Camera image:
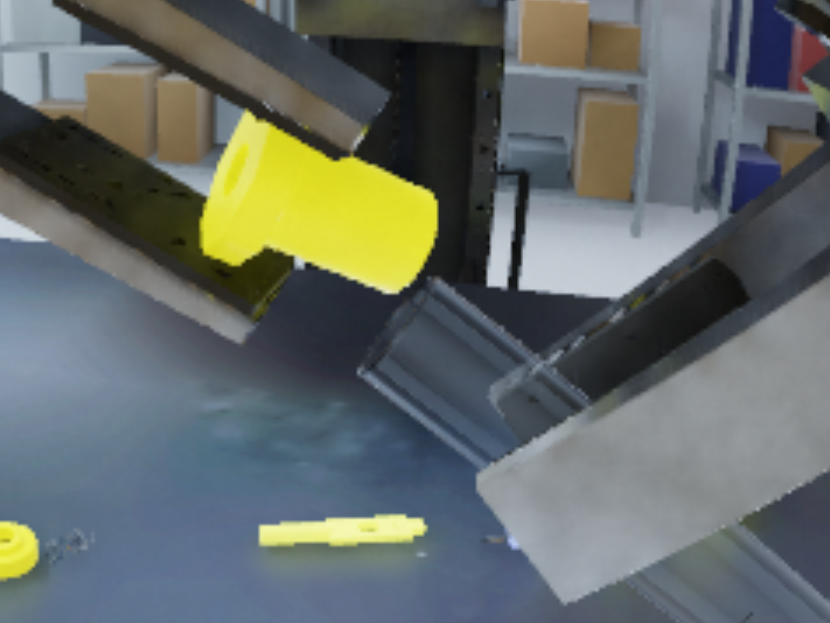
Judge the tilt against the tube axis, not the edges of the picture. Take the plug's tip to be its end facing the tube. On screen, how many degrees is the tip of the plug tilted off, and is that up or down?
14°, up

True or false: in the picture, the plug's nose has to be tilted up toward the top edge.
False

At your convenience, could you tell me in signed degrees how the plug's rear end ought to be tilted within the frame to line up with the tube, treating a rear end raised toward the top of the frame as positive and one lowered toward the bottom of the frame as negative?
+14°

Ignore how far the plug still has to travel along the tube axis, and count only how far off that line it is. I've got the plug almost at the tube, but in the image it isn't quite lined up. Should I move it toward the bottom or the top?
bottom

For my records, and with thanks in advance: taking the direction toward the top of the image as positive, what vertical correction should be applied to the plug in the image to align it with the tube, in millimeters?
-10.9 mm

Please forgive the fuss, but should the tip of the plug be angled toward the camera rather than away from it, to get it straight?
Yes
